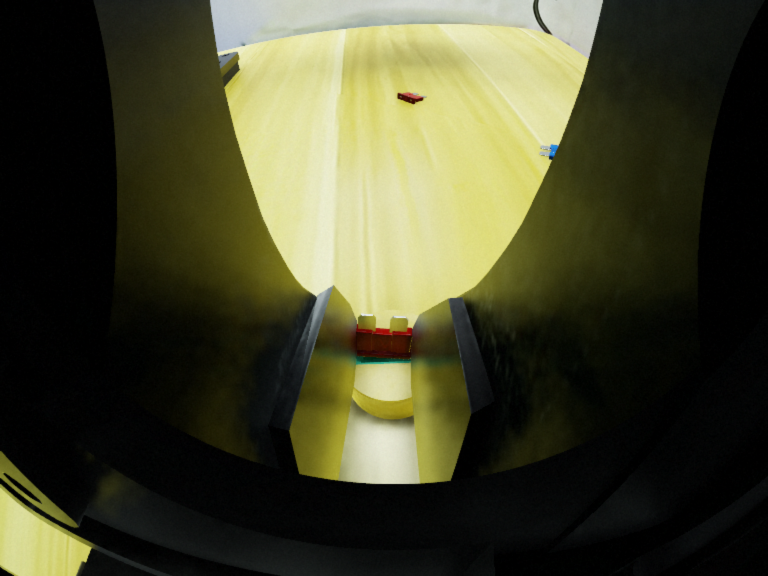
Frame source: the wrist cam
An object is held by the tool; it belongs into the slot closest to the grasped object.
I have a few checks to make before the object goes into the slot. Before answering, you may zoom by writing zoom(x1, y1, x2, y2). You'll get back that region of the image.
zoom(300, 250, 440, 390)
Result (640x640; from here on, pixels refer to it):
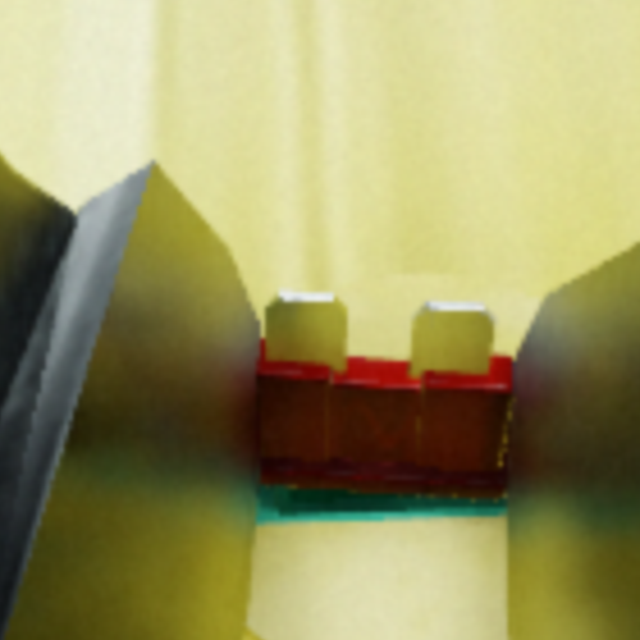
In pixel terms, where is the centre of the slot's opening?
(417, 468)
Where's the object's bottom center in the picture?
(371, 461)
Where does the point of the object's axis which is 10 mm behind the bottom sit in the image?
(376, 384)
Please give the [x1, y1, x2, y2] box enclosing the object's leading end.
[231, 419, 507, 502]
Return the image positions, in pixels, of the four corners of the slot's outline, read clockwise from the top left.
(275, 431), (558, 420), (564, 504), (273, 515)
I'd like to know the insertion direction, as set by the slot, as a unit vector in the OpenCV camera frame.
[0.06, 0.61, 0.79]
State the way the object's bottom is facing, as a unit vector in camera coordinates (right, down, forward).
[-0.04, 0.65, 0.76]
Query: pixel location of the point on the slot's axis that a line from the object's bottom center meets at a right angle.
(416, 456)
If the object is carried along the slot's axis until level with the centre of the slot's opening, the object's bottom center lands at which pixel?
(373, 473)
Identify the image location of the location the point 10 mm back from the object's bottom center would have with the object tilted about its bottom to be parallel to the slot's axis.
(362, 391)
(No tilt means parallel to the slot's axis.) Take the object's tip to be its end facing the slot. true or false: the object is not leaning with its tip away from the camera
true
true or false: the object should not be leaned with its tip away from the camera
false
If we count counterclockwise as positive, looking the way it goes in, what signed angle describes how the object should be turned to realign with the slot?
4°
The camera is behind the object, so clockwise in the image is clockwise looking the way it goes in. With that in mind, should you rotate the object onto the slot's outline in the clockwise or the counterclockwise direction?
Rotate it in the counterclockwise direction.
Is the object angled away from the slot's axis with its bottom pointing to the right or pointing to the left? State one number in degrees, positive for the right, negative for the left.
-6
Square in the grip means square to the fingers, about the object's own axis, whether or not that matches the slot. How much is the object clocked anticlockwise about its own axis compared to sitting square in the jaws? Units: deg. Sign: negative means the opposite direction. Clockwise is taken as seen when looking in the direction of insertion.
-1
